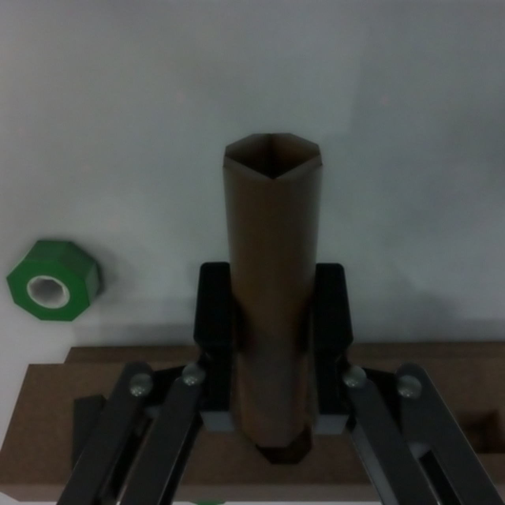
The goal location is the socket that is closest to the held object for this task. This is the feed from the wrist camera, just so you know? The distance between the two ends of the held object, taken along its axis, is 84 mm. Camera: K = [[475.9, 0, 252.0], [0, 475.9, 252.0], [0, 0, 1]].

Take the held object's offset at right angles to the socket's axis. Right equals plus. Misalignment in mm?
-3 mm
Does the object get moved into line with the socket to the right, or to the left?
right
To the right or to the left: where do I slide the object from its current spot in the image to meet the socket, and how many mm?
To the right, 3 mm
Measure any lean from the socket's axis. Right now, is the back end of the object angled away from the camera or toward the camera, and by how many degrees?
Away from the camera, 12 degrees
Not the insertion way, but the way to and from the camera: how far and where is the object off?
2 mm too far from the camera
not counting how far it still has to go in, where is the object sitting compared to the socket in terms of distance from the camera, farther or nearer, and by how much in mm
farther, 2 mm
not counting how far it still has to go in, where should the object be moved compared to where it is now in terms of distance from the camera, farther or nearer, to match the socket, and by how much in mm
nearer, 2 mm
